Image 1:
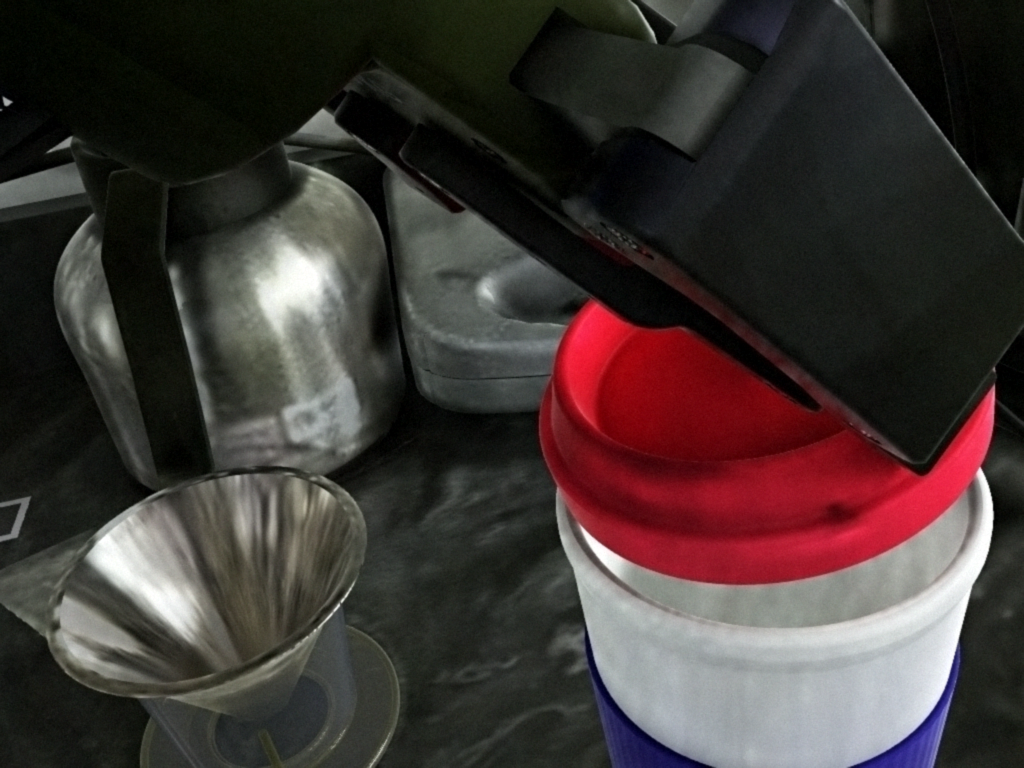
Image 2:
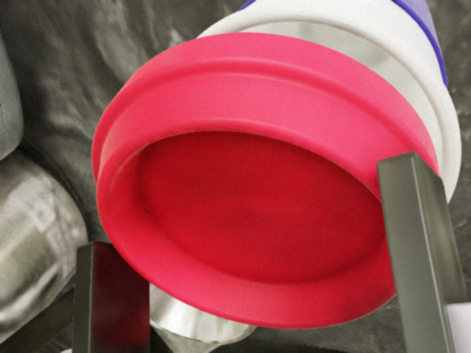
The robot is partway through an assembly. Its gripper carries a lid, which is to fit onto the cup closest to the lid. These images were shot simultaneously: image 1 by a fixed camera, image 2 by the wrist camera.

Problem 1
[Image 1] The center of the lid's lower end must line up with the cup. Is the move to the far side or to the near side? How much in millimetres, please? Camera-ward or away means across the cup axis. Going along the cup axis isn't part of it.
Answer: 6.0 mm to the near side
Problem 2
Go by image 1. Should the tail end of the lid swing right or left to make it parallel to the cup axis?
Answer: right
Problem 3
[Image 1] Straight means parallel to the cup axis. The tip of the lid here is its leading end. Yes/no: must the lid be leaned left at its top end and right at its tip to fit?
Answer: no
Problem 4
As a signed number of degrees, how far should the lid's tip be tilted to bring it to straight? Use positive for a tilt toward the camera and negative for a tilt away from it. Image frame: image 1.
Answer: +6°
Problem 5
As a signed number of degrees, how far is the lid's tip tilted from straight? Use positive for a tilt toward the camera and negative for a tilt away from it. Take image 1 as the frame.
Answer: -6°
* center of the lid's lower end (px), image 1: (759, 415)
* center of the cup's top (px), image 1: (763, 480)
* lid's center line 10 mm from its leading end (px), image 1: (751, 380)
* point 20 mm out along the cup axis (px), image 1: (763, 404)
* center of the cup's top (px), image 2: (294, 161)
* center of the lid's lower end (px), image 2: (263, 181)
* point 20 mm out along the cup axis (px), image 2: (278, 201)
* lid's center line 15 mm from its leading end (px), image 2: (252, 221)
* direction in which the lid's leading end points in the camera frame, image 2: [0.23, -0.69, 0.69]
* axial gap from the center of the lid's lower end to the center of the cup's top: 12.8 mm
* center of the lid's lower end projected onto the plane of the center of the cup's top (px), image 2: (274, 157)
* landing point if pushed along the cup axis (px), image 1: (759, 462)
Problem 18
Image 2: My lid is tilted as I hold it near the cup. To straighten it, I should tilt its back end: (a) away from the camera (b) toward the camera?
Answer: b
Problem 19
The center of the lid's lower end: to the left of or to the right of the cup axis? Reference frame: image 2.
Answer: left
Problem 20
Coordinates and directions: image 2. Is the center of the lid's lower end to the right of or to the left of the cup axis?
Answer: left
